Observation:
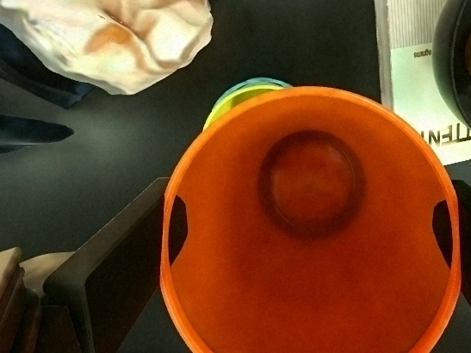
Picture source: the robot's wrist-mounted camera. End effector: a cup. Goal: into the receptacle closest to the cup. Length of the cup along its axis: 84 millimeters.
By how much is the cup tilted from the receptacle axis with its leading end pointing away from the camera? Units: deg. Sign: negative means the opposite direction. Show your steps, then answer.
If it were straight, the cup would be seen about 31° from end-on
It's seen about 9° from end-on
Its tail end leans 31 - 9 = 22° closer to the camera, so its leading end points farther from the camera
Final answer: +22
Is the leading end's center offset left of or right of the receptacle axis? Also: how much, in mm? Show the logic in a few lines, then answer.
Leading end at (311, 182), receptacle at (264, 144)
Gap along the axis ≈ 33.8 mm
Pushed straight in, it lands at (301, 156)
Its miss has a component of 32.6 px right
Scale that way ≈ 1.55 px/mm
Offset = 32.6 / 1.55 = 21.0 mm
Final answer: Right, 21.0 mm
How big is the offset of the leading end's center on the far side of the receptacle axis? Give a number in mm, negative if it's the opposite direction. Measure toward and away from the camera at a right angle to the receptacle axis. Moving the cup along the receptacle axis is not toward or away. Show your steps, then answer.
Leading end at (311, 182), receptacle at (264, 144)
Gap along the axis ≈ 33.8 mm
Pushed straight in, it lands at (301, 156)
Its miss has a component of 20.7 px farther from the camera
Scale that way ≈ 1.42 px/mm
Offset = 20.7 / 1.42 = 14.6 mm
Final answer: +14.6
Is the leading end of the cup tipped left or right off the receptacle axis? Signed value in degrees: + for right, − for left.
+7
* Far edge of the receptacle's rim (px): (278, 194)
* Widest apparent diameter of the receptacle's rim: 117 px
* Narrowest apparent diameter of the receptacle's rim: 107 px
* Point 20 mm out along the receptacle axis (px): (266, 158)
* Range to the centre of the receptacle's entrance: 18.2 cm
